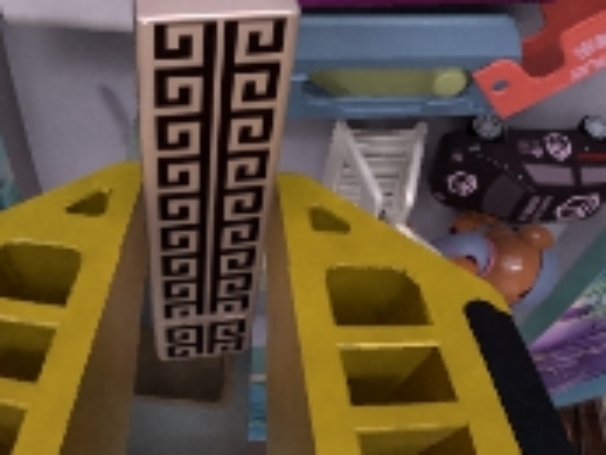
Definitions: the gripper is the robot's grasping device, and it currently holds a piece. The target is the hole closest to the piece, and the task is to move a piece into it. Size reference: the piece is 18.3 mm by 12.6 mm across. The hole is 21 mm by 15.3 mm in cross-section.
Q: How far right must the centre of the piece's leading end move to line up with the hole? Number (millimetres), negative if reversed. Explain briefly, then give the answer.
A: Leading end at (198, 332), hole at (176, 366)
Gap along the axis ≈ 11.4 mm
Pushed straight in, it lands at (198, 352)
Its miss has a component of 22.7 px right
Scale that way ≈ 4.66 px/mm
Offset = 22.7 / 4.66 = 4.9 mm
Answer: -4.9
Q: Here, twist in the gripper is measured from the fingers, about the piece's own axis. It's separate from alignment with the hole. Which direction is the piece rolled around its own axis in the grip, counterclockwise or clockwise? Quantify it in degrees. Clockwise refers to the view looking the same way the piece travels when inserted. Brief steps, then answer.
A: Across its leading end, its midline runs from (154, 337) to (242, 327)
Square in the fingers, that would run from (154, 329) to (243, 335)
So it's rolled about 12° counterclockwise
Answer: counterclockwise, 12°
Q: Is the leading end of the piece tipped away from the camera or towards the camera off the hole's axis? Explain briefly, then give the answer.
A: If it were straight, the piece would be seen about 23° from end-on
It's seen about 28° from end-on
Its rear end leans 28 - 23 = 5° away from the camera, so its leading end points towards the camera
Answer: towards
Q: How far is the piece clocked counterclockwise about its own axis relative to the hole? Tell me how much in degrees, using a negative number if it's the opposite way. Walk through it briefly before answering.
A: Across its leading end, its midline runs from (154, 337) to (242, 327)
Matched to the hole, that would run from (154, 328) to (243, 336)
So it's rolled about 13° counterclockwise
Answer: 13
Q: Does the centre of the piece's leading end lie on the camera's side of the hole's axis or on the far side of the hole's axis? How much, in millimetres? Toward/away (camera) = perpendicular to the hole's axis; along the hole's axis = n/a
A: far side, 3.1 mm
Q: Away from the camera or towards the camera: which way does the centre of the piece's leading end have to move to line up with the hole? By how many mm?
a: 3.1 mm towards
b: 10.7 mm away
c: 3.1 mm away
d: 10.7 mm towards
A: a
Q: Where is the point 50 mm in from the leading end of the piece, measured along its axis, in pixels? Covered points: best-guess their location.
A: (203, 166)
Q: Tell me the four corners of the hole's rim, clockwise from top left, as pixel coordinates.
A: (132, 329), (227, 338), (223, 403), (122, 393)
